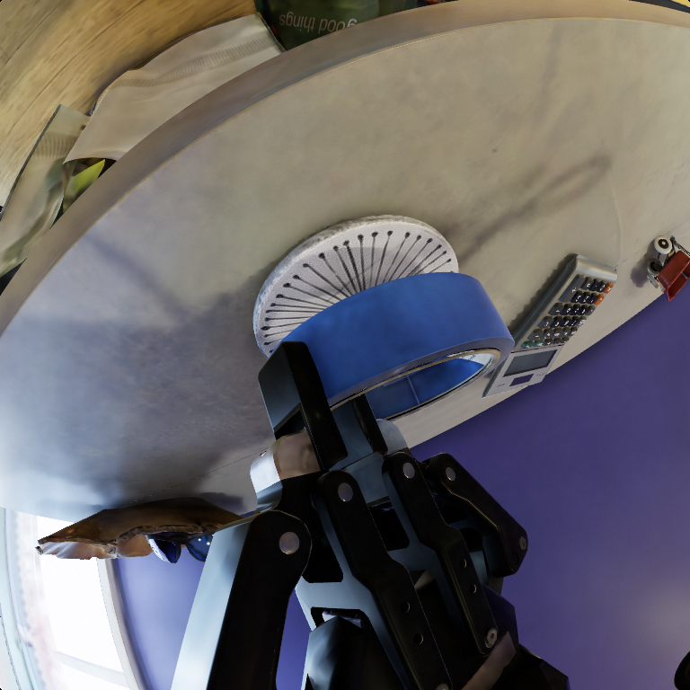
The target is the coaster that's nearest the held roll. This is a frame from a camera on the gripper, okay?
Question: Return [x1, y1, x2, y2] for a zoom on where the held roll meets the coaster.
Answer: [100, 100, 530, 530]
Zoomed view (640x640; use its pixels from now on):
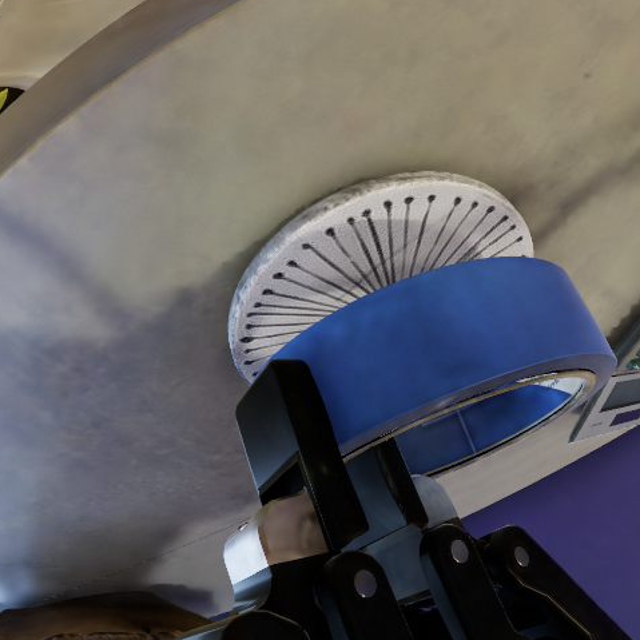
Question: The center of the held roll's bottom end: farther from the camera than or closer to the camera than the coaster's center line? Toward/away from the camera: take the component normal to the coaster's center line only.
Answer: closer
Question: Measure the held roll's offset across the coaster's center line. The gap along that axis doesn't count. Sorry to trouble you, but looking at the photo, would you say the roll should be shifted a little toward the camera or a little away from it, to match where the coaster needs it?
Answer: away
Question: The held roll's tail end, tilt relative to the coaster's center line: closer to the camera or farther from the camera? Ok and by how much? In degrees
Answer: farther, 10 deg
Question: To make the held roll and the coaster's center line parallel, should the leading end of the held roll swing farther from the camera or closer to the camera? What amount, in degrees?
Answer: farther, 10 deg
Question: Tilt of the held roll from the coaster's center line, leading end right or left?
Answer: right
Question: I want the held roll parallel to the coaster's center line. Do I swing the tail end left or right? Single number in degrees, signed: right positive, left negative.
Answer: 4
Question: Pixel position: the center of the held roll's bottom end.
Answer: [420, 362]
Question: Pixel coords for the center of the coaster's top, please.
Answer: [393, 321]
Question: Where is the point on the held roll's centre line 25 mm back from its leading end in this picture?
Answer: [454, 446]
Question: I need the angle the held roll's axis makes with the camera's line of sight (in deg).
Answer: 70 deg
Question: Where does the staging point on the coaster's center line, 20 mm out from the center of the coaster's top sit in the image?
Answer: [417, 370]
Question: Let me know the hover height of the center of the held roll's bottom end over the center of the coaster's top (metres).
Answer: 0.0248 m
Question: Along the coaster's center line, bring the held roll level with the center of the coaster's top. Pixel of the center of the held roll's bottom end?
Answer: [388, 299]
